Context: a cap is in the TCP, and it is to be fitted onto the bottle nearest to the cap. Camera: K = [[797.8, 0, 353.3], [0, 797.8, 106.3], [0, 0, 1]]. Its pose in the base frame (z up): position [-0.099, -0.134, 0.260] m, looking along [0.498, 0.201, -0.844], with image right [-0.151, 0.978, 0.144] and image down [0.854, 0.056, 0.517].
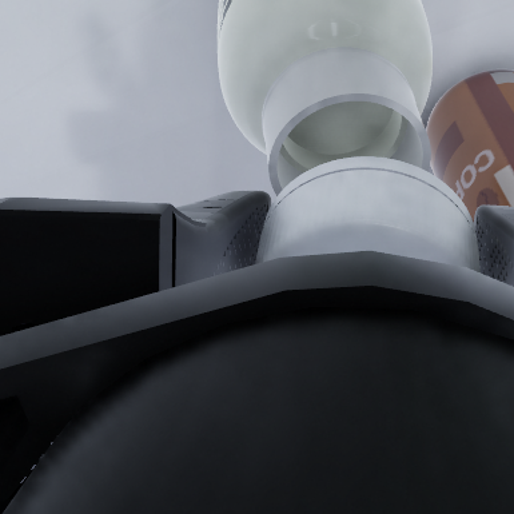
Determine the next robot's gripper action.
Tilt the cap's tail end 10° right and 6° farther from the camera, pivoting on its leading end. Shift the cap 0.26 cm closer to the camera. Then slide it straight on.
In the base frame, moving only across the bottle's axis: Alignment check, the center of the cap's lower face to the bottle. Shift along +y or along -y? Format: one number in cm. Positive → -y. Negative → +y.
0.05
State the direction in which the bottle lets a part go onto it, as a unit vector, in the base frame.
[0.00, 0.00, -1.00]
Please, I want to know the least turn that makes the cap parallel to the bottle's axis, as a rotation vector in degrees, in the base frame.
[-12, 2, 0]
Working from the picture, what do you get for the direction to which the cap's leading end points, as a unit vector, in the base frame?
[0.04, 0.21, -0.98]
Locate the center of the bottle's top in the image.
(350, 164)
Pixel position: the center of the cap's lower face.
(368, 248)
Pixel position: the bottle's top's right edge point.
(431, 144)
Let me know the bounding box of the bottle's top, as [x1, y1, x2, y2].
[267, 92, 431, 228]
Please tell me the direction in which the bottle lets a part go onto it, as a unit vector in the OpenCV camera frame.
[-0.14, -0.52, 0.84]
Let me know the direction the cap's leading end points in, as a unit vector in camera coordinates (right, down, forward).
[0.06, -0.46, 0.89]
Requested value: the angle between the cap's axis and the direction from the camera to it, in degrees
38°
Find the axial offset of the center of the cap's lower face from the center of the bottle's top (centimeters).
2.27 cm
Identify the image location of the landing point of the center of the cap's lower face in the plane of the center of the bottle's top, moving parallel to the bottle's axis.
(351, 174)
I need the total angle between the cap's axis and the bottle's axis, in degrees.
12°
